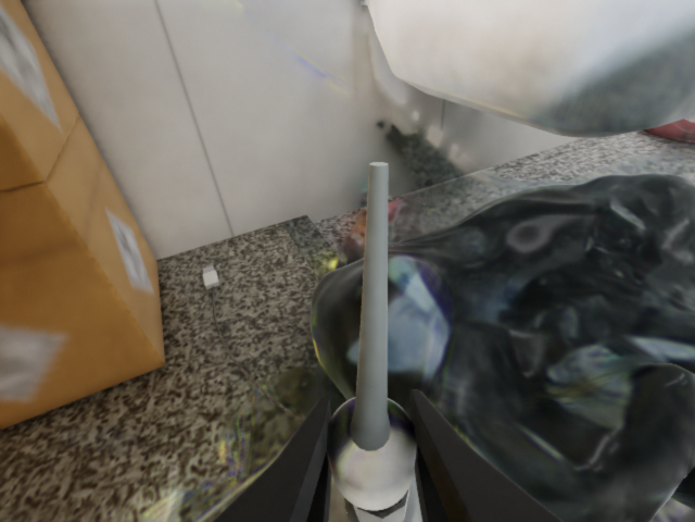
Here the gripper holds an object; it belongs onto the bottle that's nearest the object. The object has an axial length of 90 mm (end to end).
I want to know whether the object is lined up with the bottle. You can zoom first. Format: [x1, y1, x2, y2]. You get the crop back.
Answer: [250, 262, 510, 522]
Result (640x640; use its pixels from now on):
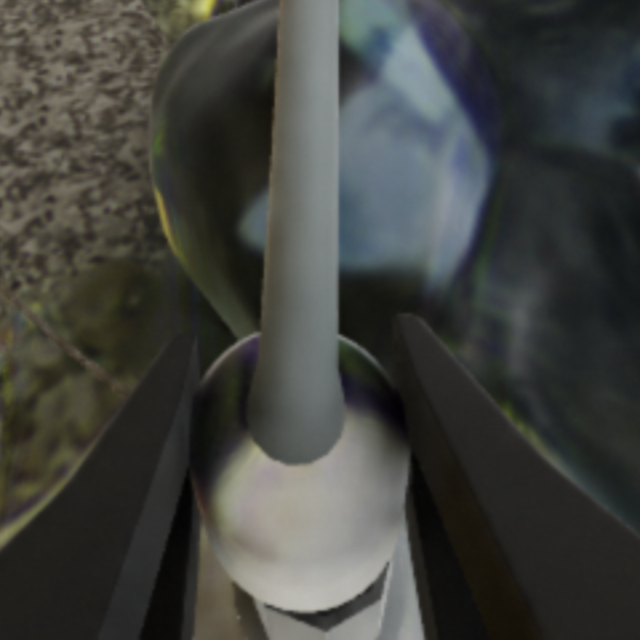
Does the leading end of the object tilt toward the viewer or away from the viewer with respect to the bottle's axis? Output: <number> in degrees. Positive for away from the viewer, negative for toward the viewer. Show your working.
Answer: Leading end at (301, 492)
50 mm back along its center line: (287, 280)
If it were straight, that would be at (286, 254)
The difference has a component of 25.6 px toward the viewer
At about 9.94 px/mm, that's 25.6 / 9.94 = 2.6 mm
Its top leans asin(2.6 / 50) = 3° that way, so its leading end points away from the viewer
Answer: 3
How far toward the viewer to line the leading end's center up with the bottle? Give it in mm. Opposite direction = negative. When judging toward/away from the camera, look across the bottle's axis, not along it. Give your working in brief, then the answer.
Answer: Leading end at (301, 492), bottle at (317, 538)
Gap along the axis ≈ 7.6 mm
Pushed straight on, it lands at (302, 516)
Its miss has a component of 21.5 px away from the viewer
Scale that way ≈ 8.56 px/mm
Offset = 21.5 / 8.56 = 2.5 mm
Answer: 2.5
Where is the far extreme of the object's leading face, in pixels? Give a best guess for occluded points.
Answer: (296, 391)
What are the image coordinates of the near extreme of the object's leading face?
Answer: (306, 612)
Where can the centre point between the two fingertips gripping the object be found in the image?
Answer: (294, 365)
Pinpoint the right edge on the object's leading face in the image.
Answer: (401, 490)
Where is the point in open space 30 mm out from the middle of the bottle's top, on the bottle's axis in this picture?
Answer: (313, 428)
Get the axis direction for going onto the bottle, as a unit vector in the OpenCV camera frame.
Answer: [0.07, 0.78, 0.62]
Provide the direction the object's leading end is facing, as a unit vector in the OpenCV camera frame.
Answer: [0.07, 0.74, 0.66]
